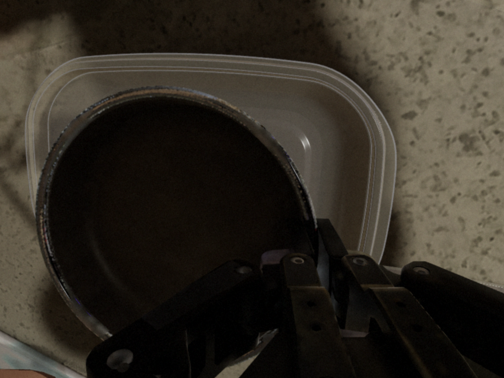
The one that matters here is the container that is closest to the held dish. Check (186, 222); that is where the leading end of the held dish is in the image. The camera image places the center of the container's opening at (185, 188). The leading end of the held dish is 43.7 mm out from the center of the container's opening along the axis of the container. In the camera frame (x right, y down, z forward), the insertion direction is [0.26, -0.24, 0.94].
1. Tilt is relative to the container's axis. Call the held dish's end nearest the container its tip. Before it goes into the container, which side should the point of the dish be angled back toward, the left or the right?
It should be angled back toward the right.

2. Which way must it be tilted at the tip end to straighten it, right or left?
right

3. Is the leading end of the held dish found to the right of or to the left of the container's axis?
Right

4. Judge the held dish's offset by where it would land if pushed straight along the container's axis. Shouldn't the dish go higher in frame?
Yes

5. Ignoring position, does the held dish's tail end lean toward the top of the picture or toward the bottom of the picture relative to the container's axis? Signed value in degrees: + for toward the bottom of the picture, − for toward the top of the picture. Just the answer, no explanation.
-1

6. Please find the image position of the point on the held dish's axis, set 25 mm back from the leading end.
(167, 239)

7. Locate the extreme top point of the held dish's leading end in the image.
(183, 113)

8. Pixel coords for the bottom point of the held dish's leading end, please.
(190, 317)

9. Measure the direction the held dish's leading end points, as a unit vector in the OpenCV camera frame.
[0.21, -0.23, 0.95]

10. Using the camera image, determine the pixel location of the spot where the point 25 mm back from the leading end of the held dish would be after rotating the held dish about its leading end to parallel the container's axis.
(165, 240)

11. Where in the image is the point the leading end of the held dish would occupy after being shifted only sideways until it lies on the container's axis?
(152, 208)

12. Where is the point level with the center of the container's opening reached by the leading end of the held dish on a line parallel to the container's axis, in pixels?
(214, 199)

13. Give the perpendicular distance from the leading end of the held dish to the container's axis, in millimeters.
20 mm
